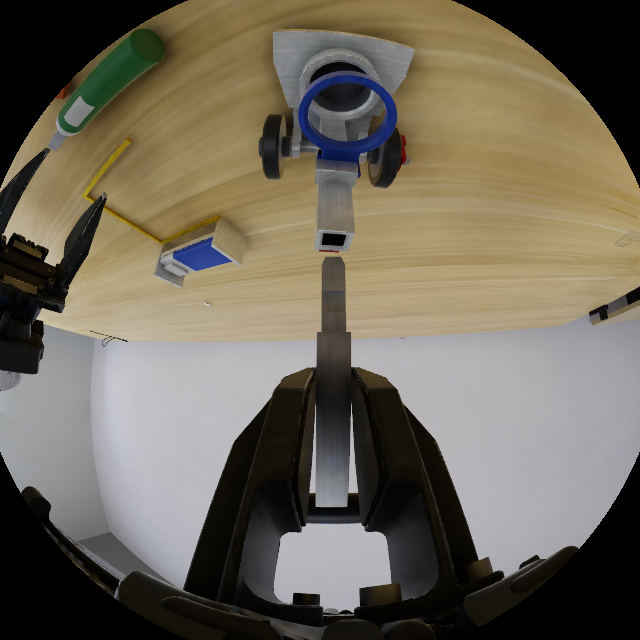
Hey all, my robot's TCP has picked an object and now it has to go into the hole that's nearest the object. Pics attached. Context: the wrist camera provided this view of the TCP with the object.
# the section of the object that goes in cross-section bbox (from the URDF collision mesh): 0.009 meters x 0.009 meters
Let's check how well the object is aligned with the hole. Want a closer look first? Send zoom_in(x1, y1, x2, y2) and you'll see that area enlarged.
zoom_in(270, 210, 390, 330)
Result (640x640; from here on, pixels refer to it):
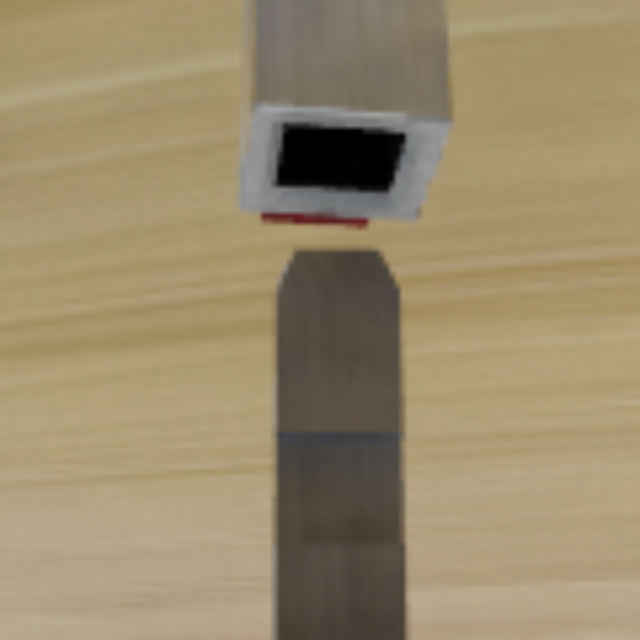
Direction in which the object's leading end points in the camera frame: [0.01, -0.98, 0.20]
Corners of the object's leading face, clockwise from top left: [287, 243], [386, 243], [381, 284], [289, 284]
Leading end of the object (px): [336, 264]
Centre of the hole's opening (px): [339, 168]
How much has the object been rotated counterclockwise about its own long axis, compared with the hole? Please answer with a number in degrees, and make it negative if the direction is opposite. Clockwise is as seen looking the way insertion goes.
7
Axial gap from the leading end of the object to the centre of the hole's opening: 7.6 mm
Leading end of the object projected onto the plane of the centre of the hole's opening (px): [335, 180]
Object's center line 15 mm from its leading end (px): [338, 451]
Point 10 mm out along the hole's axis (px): [340, 280]
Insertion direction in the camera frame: [0.02, -0.97, 0.25]
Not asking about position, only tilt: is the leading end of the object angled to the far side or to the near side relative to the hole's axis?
Near side
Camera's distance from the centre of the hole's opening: 10.0 cm
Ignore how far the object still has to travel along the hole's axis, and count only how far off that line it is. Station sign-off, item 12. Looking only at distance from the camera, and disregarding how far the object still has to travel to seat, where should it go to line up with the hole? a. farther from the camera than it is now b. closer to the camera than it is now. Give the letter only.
b
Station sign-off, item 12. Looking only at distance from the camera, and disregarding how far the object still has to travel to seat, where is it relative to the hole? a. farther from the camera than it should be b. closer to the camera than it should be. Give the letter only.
a
